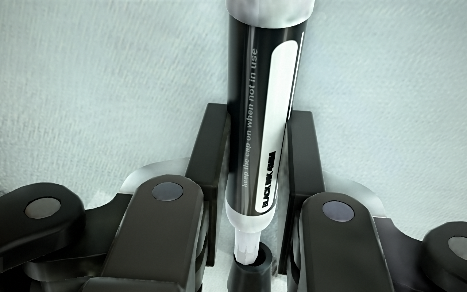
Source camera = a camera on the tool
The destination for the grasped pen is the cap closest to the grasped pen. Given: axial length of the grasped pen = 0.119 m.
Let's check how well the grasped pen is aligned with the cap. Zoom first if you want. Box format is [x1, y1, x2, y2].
[200, 180, 300, 280]
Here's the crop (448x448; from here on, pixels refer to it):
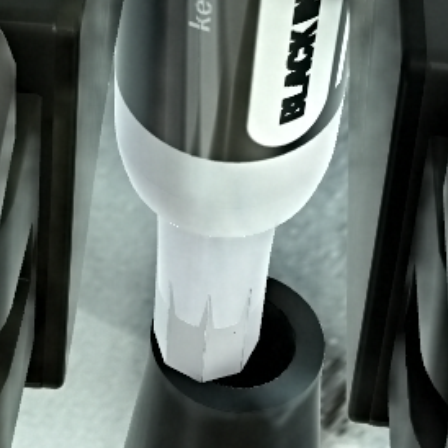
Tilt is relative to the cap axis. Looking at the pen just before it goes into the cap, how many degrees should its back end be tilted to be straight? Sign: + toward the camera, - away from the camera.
-9°
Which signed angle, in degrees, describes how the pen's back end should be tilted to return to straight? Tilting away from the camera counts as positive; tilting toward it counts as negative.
+9°
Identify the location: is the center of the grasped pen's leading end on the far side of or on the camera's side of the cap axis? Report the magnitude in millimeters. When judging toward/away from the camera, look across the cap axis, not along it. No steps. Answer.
Camera's side, 1 mm
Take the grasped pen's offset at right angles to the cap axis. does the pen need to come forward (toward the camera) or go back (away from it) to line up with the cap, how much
back, 1 mm
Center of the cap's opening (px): [237, 337]
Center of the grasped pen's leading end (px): [206, 333]
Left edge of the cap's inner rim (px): [179, 330]
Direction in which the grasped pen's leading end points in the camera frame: [-0.02, 0.69, 0.72]
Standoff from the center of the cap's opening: 1 mm
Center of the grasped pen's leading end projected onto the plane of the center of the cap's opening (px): [204, 343]
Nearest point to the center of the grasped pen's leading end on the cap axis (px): [239, 328]
